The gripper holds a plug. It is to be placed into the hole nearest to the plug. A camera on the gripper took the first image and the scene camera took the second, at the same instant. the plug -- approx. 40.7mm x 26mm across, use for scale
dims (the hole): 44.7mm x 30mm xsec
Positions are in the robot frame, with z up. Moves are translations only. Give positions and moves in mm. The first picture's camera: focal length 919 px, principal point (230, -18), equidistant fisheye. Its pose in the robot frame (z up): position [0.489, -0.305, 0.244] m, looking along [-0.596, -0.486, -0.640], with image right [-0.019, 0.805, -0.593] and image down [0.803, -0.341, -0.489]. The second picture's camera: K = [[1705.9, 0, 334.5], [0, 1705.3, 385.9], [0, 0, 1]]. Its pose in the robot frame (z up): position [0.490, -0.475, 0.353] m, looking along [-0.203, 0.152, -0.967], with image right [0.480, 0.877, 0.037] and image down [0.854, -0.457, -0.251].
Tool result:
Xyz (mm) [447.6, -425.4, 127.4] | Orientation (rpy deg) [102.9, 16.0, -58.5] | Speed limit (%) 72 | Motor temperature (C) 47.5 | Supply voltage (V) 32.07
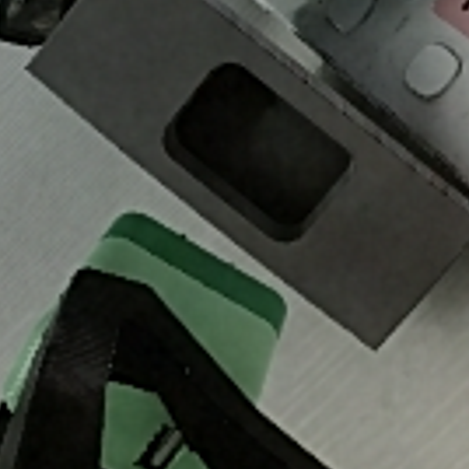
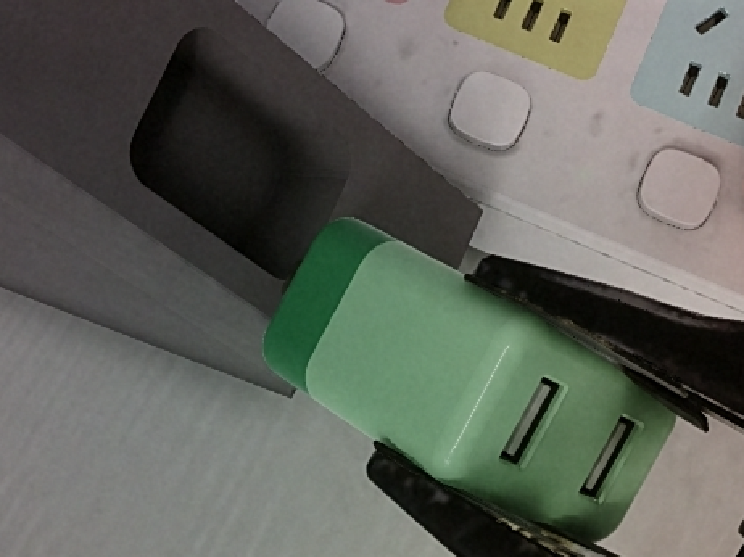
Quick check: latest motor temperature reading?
47.5 C
